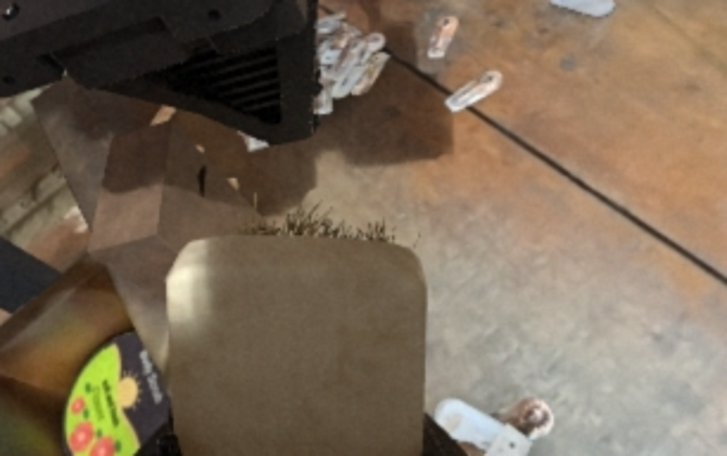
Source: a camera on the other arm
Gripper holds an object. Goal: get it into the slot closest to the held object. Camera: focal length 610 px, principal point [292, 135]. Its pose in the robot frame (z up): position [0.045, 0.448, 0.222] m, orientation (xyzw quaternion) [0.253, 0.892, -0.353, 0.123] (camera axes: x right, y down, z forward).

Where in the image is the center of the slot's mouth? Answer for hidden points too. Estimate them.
[201, 178]
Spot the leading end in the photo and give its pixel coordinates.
[249, 141]
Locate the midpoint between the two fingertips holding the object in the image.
[293, 125]
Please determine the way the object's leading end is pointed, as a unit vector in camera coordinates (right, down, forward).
[-0.88, 0.31, 0.36]
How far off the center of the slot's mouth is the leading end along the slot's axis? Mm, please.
24.4 mm
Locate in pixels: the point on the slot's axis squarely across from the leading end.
[260, 162]
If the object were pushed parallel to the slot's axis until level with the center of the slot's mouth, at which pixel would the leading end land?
[189, 158]
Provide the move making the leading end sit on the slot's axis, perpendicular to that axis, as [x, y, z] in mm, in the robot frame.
[1.2, 2.9, -9.1]
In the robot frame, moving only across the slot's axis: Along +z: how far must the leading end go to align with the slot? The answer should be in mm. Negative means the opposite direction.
-9.1
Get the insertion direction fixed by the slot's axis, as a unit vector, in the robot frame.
[0.92, -0.38, 0.00]
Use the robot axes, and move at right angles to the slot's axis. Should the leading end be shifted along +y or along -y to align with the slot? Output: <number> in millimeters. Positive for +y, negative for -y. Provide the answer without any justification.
+2.9
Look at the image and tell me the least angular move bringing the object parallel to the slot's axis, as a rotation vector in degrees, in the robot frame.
[-2, -5, 0]
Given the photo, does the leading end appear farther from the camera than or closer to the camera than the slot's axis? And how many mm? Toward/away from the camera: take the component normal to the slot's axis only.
4.9 mm closer
